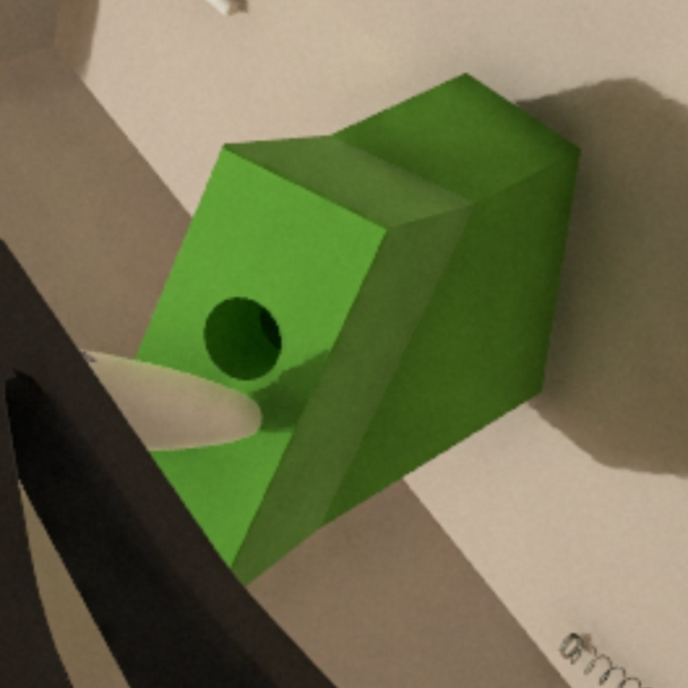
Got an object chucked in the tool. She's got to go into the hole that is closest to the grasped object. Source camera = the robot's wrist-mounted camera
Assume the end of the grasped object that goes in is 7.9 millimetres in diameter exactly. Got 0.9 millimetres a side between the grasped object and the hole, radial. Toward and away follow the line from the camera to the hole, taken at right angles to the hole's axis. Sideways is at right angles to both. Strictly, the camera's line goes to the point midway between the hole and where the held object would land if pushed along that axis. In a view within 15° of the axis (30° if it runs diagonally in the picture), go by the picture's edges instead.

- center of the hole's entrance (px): (241,338)
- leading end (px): (244,416)
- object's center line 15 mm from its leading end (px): (181,410)
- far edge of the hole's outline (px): (208,354)
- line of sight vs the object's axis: 26°
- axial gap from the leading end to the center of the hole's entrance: 2 mm
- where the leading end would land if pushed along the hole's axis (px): (250,414)
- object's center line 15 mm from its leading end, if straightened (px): (185,447)

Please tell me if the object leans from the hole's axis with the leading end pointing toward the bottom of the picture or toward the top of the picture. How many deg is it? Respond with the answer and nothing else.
14° down

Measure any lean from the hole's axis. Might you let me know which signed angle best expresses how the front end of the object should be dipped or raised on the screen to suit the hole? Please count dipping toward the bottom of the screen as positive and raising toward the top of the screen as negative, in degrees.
-14°
